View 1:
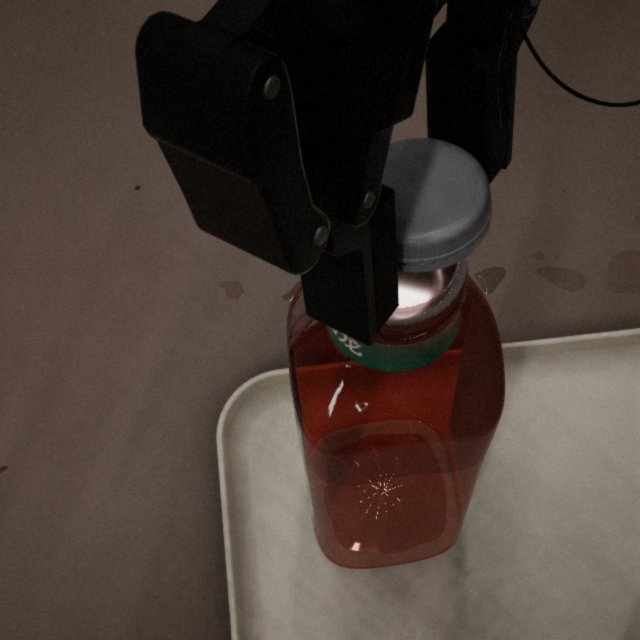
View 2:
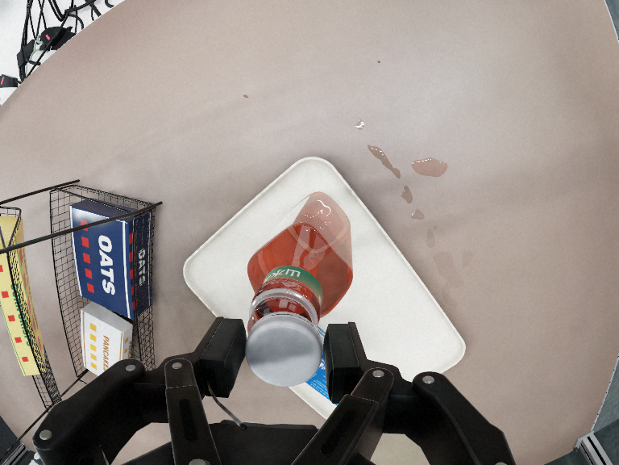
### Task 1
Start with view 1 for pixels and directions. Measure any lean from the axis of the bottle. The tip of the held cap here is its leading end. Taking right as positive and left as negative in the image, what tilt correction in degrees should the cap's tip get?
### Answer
-5.3°
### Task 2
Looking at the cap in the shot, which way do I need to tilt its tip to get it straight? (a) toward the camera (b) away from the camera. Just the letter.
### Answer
b
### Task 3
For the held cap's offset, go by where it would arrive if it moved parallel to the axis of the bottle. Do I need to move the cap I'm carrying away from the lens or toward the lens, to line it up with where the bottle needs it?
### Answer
I need to move it toward the lens.
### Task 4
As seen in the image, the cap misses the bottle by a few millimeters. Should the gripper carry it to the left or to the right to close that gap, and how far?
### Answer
To the left, 5.3 mm
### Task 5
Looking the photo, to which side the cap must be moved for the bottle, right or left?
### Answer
Left
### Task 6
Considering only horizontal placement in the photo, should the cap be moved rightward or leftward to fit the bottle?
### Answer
It should be moved leftward.
